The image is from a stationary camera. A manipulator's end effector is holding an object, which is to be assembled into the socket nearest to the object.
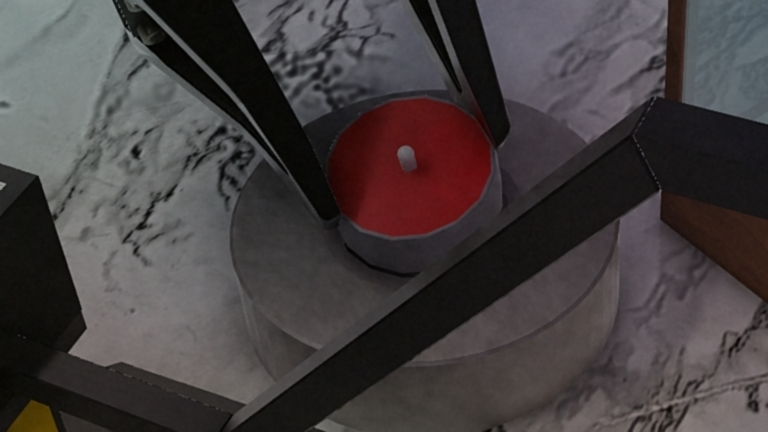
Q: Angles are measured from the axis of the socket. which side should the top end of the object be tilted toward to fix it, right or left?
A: right

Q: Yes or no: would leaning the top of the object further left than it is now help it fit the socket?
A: no

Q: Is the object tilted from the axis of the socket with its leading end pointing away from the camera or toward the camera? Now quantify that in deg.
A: Away, 12.3 degrees

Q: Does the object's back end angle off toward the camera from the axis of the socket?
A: Yes

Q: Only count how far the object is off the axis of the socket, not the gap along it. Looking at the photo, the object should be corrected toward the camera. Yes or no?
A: No

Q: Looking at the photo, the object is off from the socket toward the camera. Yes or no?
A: Yes

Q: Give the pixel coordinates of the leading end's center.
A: (418, 200)

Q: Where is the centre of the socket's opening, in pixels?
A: (422, 214)

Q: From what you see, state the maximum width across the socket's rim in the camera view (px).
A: 171 px

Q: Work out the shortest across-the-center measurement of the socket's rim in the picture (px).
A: 120 px

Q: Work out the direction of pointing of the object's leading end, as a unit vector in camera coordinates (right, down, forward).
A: [0.16, 0.53, 0.83]

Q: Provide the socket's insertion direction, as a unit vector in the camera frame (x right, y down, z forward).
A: [0.09, 0.71, 0.70]

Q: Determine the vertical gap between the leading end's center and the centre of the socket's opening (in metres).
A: 0.0064 m

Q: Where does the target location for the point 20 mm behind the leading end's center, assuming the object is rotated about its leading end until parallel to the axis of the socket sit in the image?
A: (411, 134)

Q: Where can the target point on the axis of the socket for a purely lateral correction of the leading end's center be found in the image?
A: (420, 194)

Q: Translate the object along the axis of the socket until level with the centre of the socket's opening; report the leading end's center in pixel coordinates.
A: (420, 220)
